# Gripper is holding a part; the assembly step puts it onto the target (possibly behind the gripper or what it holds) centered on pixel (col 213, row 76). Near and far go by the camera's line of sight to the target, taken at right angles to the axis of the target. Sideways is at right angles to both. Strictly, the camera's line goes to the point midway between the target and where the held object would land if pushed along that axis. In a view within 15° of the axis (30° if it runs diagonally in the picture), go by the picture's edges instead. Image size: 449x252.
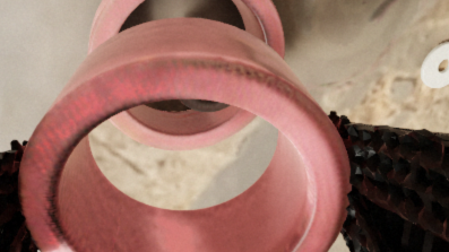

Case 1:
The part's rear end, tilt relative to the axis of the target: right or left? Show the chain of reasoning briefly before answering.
Leading end at (183, 137)
20 mm back along its center line: (184, 184)
If it were straight, that would be at (201, 181)
The difference has a component of 15.6 px left
At about 4.25 px/mm, that's 15.6 / 4.25 = 3.7 mm
Its rear end leans asin(3.7 / 20) = 11° that way, so its leading end points right
Answer: left

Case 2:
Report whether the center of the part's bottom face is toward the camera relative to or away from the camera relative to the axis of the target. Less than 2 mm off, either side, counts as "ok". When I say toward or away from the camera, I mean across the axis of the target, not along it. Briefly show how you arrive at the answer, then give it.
Leading end at (183, 137), target at (213, 76)
Gap along the axis ≈ 21.5 mm
Pushed straight on, it lands at (170, 105)
Its miss has a component of 3.9 px away from the camera
Scale that way ≈ 2.62 px/mm
Offset = 3.9 / 2.62 = 1.5 mm
Answer: ok
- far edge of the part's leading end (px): (232, 218)
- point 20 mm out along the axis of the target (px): (233, 101)
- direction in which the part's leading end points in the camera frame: [-0.01, -0.43, 0.90]
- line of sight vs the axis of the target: 27°
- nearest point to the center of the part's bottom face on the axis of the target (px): (234, 103)
